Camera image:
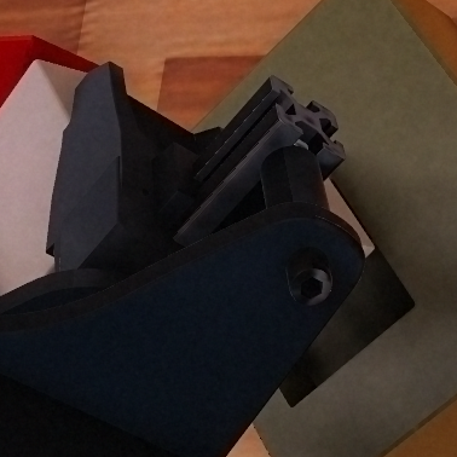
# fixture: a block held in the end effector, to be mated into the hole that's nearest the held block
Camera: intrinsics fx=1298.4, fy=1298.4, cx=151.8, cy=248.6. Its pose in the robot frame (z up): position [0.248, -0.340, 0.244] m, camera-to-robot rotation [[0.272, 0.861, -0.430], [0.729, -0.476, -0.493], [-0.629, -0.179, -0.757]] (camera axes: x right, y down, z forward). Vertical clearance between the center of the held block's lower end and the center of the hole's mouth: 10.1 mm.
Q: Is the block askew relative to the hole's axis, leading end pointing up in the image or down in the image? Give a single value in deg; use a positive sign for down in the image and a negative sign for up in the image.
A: -6
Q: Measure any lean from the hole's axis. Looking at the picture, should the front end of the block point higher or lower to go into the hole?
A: lower
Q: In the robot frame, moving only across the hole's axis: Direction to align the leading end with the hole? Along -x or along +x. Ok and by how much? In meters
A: +x, 0.0067 m
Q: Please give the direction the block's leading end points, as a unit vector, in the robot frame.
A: [-0.01, 0.14, -0.99]
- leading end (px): (285, 243)
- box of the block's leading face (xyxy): [204, 130, 378, 356]
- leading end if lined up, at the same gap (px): (281, 285)
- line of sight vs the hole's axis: 34°
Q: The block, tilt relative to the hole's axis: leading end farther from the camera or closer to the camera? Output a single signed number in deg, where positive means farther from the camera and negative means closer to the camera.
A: -6
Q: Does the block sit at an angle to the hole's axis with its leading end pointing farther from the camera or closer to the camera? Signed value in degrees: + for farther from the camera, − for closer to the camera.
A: -6
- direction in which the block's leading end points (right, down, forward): [0.72, 0.11, 0.68]
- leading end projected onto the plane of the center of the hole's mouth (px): (314, 253)
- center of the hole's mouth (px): (310, 293)
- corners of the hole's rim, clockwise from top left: (216, 283), (331, 177), (416, 304), (289, 410)
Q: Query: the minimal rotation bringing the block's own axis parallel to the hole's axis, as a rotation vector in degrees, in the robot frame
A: [-8, 0, 0]
